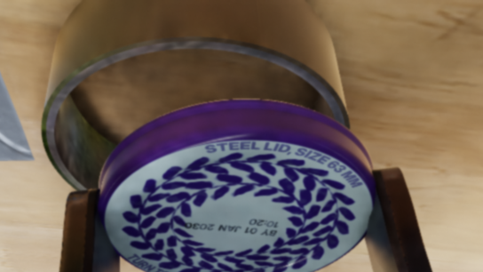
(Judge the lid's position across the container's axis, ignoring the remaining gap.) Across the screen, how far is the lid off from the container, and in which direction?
9.8 mm to the right
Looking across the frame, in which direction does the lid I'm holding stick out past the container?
To the right.
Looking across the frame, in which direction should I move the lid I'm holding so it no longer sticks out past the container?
To the left.
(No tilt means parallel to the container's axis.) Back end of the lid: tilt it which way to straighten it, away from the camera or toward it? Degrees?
Away from the camera, 4°
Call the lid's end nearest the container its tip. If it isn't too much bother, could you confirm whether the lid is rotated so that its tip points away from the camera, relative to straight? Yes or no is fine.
Yes
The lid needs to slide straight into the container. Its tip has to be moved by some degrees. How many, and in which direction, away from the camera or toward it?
4 degrees, toward the camera.
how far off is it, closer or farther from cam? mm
closer, 5.6 mm
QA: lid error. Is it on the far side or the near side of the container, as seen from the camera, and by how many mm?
Near side, 5.6 mm
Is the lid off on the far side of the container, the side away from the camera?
No
